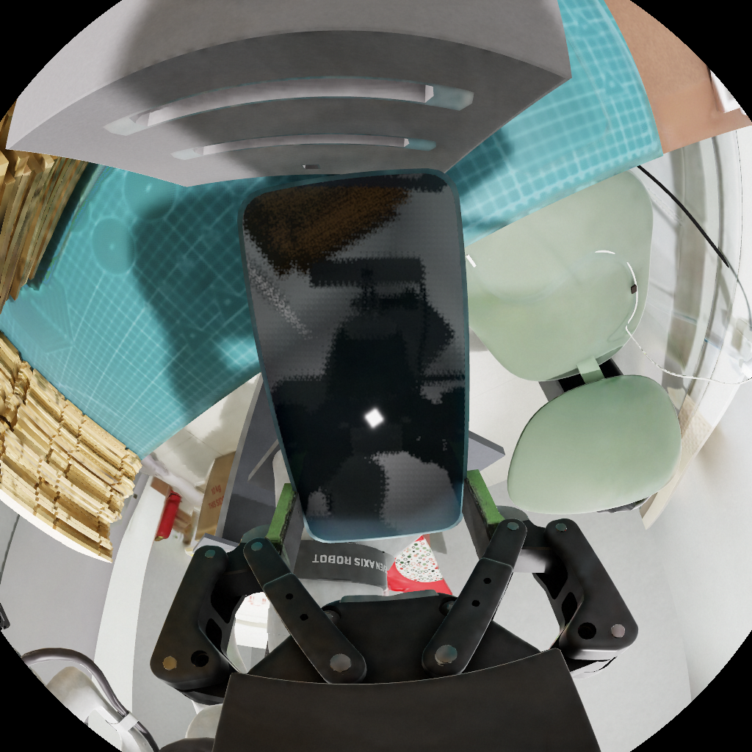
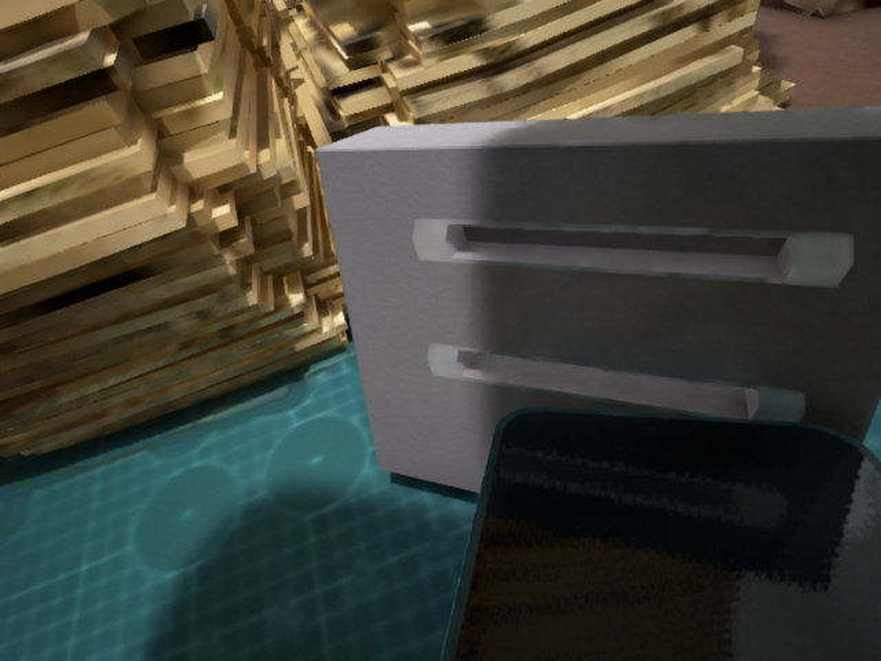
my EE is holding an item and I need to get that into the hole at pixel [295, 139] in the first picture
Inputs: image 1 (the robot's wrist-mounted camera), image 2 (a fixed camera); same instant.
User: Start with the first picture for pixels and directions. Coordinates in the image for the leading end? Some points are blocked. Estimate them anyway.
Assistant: (343, 174)
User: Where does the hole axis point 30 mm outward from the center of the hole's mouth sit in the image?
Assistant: (290, 214)
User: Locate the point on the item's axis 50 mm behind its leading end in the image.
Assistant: (358, 305)
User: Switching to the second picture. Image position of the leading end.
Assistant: (660, 425)
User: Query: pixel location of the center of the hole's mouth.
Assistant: (591, 382)
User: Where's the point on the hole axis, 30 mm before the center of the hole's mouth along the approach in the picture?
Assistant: (574, 451)
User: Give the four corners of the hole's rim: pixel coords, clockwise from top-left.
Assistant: (454, 349), (763, 389), (755, 421), (457, 375)
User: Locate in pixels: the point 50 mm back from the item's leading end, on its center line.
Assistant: (700, 604)
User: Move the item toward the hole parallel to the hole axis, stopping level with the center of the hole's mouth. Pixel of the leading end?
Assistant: (662, 392)
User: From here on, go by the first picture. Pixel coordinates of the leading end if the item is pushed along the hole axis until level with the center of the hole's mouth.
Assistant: (346, 139)
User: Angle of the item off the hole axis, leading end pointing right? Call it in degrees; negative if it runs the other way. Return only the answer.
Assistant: -8
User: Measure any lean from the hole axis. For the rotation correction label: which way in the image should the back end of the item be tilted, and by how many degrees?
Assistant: Left, 8°
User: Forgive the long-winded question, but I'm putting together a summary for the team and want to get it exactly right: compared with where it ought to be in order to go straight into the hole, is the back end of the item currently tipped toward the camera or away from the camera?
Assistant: Toward
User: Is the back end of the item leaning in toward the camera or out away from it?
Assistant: toward
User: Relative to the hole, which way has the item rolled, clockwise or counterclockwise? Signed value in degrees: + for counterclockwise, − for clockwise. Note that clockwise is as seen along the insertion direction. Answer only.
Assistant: 1
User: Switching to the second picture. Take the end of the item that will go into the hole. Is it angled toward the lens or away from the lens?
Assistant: Away from the lens
